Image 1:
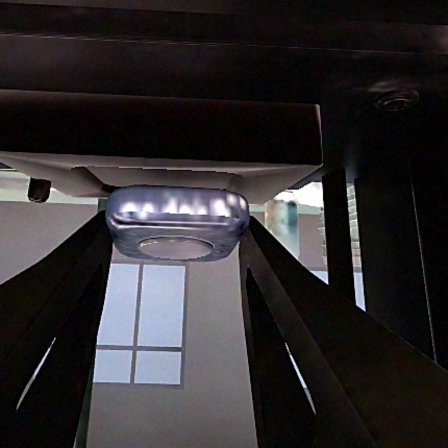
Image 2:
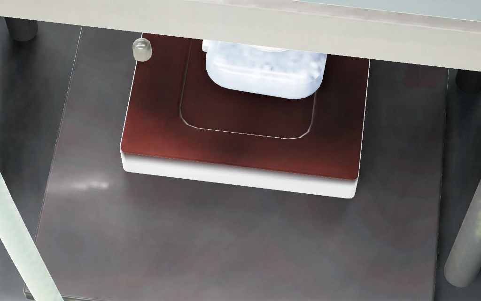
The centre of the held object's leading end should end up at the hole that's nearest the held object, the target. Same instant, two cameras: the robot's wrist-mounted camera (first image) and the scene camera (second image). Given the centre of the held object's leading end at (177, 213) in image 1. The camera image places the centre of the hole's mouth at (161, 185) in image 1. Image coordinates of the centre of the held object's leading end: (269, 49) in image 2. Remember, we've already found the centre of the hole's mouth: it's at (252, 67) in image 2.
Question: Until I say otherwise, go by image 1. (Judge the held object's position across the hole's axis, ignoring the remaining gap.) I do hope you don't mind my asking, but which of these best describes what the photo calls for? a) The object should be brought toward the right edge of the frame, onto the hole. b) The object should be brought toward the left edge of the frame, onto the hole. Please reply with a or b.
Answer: b
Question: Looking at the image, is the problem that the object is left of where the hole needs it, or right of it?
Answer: It's right of it.
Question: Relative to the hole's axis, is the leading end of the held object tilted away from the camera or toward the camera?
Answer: away
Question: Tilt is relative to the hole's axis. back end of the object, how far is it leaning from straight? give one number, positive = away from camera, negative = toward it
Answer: -14°
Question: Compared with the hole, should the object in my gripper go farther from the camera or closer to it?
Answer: It should go farther from the camera.
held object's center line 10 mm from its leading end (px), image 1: (175, 245)
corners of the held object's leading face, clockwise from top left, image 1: (106, 180), (254, 188), (227, 236), (119, 231)
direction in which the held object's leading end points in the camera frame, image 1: [0.02, -0.85, 0.52]
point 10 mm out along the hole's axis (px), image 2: (252, 52)
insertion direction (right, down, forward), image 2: [-0.01, 0.45, 0.89]
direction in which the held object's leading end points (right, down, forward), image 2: [-0.05, 0.64, 0.76]
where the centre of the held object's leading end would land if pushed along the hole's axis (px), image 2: (269, 62)
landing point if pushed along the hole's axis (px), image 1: (178, 185)
